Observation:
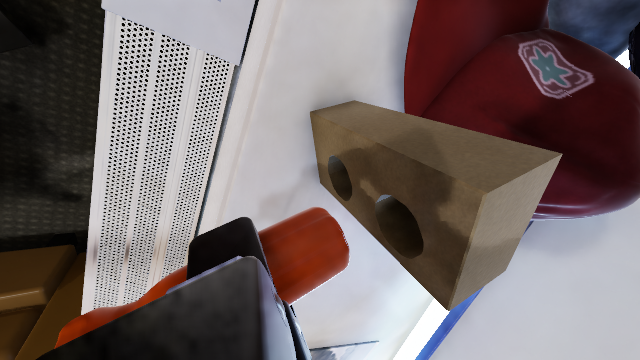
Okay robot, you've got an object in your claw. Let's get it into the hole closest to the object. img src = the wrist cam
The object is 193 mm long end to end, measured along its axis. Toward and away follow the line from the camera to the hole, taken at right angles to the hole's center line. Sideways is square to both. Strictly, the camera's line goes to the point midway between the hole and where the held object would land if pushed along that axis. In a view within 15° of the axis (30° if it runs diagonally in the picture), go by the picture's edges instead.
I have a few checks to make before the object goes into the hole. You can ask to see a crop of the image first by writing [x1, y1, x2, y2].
[280, 70, 530, 320]
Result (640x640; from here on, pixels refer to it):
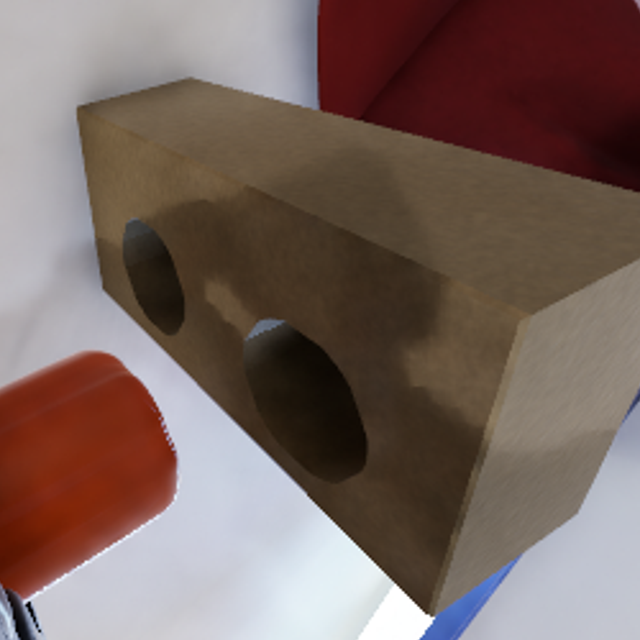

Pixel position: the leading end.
(141, 419)

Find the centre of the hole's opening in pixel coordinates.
(297, 400)

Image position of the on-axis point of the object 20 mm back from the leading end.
(32, 478)

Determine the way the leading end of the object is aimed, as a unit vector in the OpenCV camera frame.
[0.86, -0.37, 0.35]

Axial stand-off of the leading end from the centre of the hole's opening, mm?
28 mm

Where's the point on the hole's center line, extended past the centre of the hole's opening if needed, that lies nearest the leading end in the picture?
(162, 468)

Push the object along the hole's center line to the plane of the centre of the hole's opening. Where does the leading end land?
(276, 357)

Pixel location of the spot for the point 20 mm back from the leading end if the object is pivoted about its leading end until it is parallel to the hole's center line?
(29, 471)

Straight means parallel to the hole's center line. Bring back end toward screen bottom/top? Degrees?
Toward screen top, 3.6°

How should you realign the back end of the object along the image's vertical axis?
Tilt it up

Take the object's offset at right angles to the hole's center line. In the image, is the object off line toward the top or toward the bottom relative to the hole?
Toward the top

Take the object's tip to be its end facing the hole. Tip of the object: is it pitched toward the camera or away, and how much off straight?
Away, 1.5°
